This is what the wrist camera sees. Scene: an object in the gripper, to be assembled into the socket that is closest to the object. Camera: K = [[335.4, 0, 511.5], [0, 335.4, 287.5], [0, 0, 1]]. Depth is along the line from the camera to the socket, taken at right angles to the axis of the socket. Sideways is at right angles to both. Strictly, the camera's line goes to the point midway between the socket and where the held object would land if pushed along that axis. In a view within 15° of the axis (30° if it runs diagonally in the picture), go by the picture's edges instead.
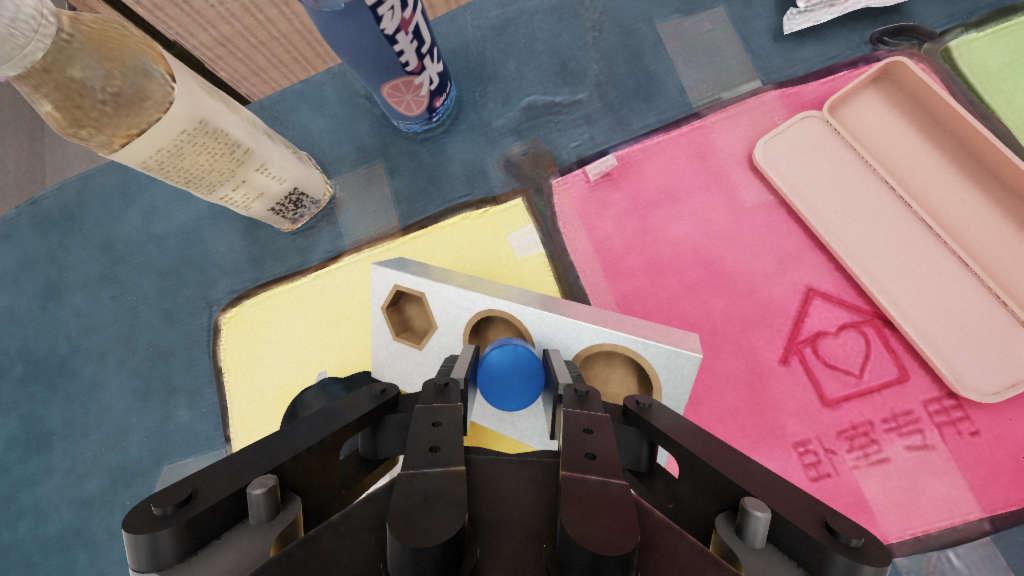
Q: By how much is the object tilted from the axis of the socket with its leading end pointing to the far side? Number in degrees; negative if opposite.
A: 28

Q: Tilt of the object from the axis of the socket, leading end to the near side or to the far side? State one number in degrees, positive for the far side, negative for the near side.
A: 28

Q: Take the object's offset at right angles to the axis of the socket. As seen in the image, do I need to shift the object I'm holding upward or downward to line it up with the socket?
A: upward

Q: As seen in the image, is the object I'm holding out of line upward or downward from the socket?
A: downward

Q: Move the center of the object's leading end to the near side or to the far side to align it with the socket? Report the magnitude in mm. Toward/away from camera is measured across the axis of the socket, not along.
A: far side, 3.7 mm

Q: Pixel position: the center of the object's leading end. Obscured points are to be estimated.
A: (510, 368)

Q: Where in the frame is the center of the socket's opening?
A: (497, 348)

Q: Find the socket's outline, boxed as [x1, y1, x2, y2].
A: [468, 315, 529, 379]

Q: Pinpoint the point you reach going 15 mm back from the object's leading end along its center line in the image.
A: (510, 377)

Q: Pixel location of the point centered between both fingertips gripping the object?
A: (510, 373)

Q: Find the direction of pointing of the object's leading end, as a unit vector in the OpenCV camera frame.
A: [-0.01, 0.01, 1.00]

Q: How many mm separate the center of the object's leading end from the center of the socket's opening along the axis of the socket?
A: 9.0 mm

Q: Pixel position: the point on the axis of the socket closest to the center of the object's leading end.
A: (489, 355)

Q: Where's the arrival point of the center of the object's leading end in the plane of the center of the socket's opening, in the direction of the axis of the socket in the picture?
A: (517, 360)

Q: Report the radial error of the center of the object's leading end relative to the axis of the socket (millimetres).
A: 12.0 mm
